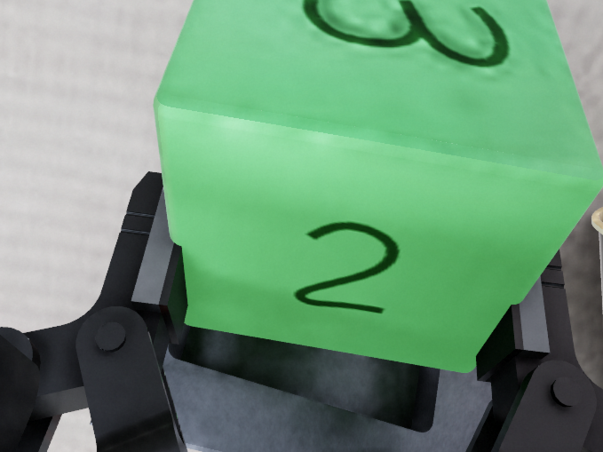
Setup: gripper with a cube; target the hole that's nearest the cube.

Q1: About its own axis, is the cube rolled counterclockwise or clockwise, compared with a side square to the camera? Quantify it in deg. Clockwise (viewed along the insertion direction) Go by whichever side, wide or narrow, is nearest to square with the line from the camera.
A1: 6° counterclockwise

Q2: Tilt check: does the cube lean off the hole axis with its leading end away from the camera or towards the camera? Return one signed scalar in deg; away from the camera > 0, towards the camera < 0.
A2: -18

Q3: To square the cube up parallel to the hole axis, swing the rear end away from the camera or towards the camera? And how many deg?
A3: 18° towards

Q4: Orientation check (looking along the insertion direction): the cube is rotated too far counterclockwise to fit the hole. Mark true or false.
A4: True

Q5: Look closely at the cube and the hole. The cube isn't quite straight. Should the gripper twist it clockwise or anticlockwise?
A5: clockwise

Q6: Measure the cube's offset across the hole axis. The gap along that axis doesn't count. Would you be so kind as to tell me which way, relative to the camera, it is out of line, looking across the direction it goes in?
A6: Away from the camera

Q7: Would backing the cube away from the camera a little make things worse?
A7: Yes

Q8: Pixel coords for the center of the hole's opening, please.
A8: (326, 263)

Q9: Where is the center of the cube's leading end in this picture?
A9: (334, 232)

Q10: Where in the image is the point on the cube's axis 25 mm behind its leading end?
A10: (347, 170)

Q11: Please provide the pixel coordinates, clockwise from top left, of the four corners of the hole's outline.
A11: (239, 122), (465, 175), (431, 433), (160, 368)

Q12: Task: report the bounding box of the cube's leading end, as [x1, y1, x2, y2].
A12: [174, 125, 473, 375]

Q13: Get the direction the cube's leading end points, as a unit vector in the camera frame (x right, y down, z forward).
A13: [-0.11, 0.65, 0.75]

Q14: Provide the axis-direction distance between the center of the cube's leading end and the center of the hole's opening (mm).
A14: 13.3

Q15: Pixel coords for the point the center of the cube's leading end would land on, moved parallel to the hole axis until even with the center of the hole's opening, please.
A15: (329, 247)

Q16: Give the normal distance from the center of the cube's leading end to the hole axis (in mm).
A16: 5.0
